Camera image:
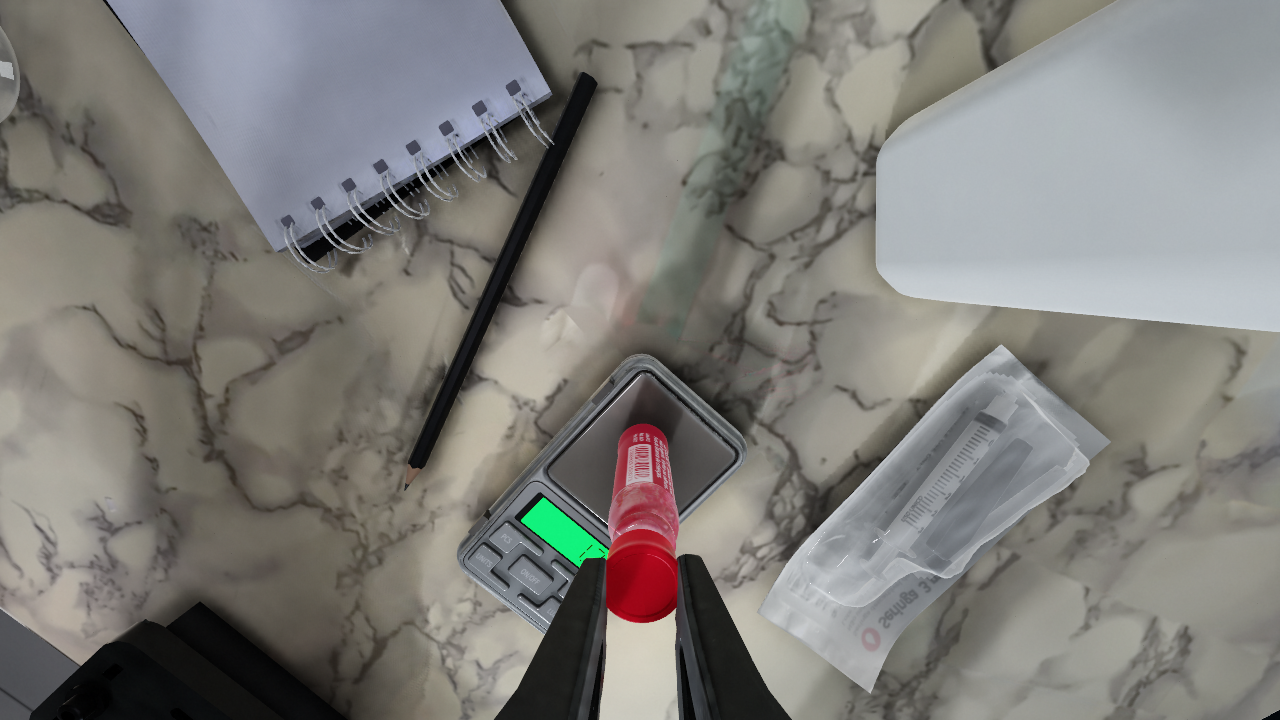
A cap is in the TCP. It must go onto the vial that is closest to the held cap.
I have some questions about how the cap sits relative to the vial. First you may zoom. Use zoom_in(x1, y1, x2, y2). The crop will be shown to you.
zoom_in(570, 490, 720, 640)
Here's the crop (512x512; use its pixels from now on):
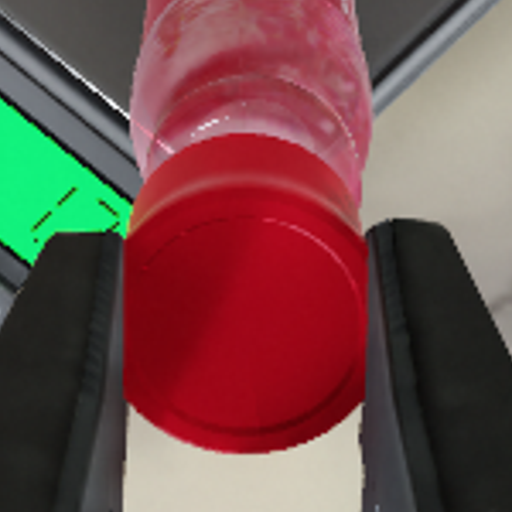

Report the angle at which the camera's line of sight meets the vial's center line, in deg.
36

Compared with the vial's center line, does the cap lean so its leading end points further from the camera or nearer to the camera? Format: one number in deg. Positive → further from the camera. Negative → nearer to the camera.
+4

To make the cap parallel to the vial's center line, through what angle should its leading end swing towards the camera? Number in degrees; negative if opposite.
+4

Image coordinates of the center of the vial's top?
(252, 199)

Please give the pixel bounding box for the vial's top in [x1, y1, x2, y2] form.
[141, 100, 362, 295]

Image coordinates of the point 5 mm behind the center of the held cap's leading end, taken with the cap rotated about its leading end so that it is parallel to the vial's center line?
(244, 291)

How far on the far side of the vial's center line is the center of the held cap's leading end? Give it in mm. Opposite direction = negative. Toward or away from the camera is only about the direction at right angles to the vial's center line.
+0.3

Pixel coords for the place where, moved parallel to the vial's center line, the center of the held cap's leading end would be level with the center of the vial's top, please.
(244, 202)

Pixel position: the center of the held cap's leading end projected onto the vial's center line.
(252, 235)

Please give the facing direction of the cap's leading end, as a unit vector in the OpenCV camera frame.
[0.00, -0.15, 0.99]

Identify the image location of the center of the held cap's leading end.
(244, 239)

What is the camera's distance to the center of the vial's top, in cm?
11.3 cm

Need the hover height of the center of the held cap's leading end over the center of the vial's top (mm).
3.9

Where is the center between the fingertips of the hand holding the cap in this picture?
(244, 285)
